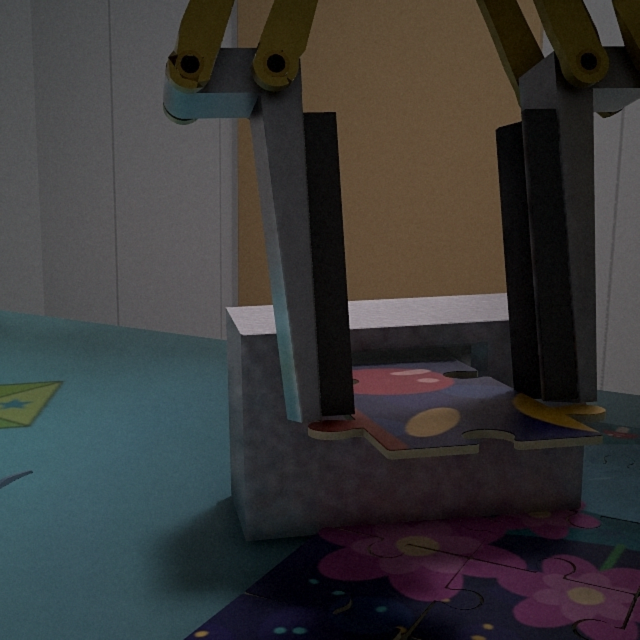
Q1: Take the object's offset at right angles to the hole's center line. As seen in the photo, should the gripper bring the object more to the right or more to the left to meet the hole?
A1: It should bring it more to the right.
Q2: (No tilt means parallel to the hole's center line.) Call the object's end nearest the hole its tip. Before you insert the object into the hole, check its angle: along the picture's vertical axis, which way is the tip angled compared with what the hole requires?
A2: Down
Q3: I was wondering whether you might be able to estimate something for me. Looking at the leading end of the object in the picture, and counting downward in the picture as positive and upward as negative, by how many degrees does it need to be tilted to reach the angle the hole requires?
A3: -5°
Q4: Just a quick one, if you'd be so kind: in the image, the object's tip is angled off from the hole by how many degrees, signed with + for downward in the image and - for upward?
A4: +5°
